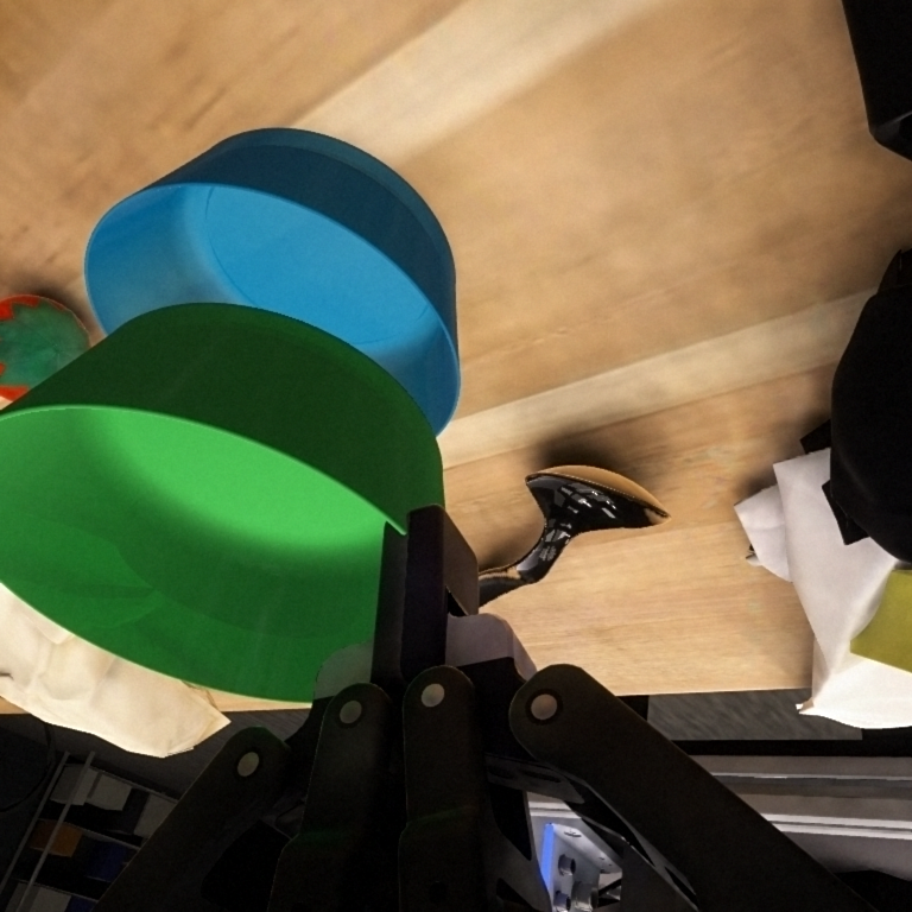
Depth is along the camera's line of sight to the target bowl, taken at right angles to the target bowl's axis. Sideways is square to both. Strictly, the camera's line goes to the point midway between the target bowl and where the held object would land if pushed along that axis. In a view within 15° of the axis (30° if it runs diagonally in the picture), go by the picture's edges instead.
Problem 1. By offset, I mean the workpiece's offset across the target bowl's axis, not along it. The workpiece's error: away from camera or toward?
Toward the camera.

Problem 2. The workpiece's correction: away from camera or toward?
Away from the camera.

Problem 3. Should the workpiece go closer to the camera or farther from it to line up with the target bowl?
Farther

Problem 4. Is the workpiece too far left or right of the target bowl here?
right

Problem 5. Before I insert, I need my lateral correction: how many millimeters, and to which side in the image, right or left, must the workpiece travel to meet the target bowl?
10 mm, left

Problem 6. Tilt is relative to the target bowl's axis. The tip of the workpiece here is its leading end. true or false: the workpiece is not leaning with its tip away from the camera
false

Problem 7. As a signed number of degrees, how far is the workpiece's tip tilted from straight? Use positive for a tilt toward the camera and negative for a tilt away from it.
-6°

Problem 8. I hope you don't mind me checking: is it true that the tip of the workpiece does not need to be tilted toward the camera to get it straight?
No
